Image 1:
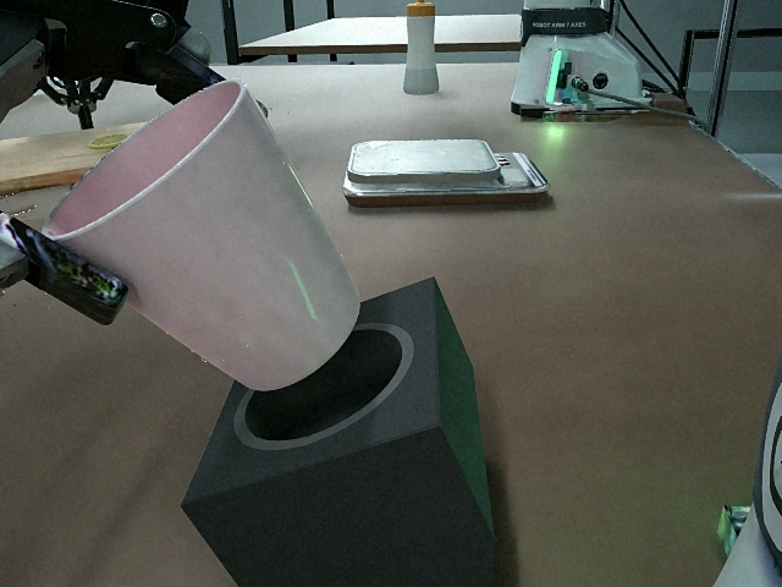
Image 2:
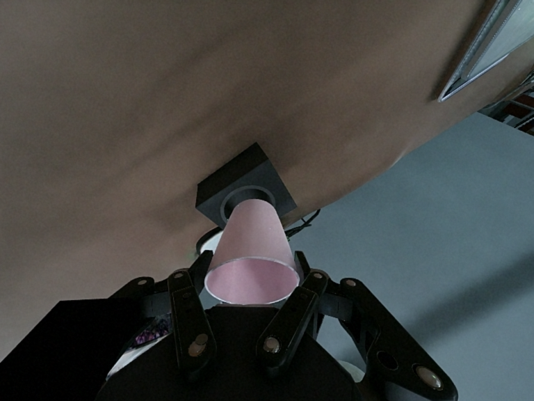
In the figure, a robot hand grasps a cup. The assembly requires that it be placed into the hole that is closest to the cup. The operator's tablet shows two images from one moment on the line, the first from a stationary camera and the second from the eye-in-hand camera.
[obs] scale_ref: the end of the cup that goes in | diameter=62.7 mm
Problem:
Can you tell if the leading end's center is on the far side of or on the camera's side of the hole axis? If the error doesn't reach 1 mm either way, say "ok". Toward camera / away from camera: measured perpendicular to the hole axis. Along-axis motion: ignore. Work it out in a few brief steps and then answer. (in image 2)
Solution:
Image 2: leading end at (254,215), hole at (249,209)
Image 1: leading end at (300,335), hole at (323,380)
Let g be the gap along the axis, d the offset away from image 2's camera, and s the offset to the right in image 2
s ≈ 4.4 mm
In image 2 it looks 9.5 mm out along the axis: 0.65 g + 0.76 d - 0.01 s = 9.5
In image 1 it looks 18.6 mm out along the axis: 0.89 g - 0.31 d + 0.34 s = 18.6
Solving: g = 18.2 mm, d = -3.0 mm
Answer: camera's side
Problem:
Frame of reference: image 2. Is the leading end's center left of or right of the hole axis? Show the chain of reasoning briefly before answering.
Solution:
Leading end at (254,215), hole at (249,209)
Gap along the axis ≈ 18.2 mm
Pushed straight in, it lands at (251,206)
Its miss has a component of 3.4 px right
Scale that way ≈ 0.76 px/mm
Offset = 3.4 / 0.76 = 4.5 mm
Answer: right
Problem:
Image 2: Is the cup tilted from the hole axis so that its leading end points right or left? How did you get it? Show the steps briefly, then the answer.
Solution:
Leading end at (254,215)
50 mm back along its center line: (253,250)
If it were straight, that would be at (265,249)
The difference has a component of 11.1 px left
At about 1.03 px/mm, that's 11.1 / 1.03 = 10.8 mm
Its tail end leans asin(10.8 / 50) = 12° that way, so its leading end points right
Answer: right
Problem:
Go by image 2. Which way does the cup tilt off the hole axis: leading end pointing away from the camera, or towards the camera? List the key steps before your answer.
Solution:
If it were straight, the cup would be seen about 43° from end-on
It's seen about 41° from end-on
Its tail end leans 43 - 41 = 2° towards the camera, so its leading end points away from the camera
Answer: away
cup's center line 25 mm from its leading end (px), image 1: (260,288)
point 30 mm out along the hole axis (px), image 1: (287,314)
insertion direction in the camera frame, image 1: [0.39, 0.83, 0.40]
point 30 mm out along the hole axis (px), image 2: (253,225)
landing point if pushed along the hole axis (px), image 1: (321,373)
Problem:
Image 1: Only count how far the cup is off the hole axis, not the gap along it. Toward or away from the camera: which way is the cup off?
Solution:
Away from the camera
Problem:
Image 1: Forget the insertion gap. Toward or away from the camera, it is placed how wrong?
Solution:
Too far away from the camera
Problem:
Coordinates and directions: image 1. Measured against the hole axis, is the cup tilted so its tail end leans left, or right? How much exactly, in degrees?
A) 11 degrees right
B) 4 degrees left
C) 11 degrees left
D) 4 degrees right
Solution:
C
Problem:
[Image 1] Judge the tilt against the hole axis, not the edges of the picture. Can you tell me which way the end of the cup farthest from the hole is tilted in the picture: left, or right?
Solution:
Left
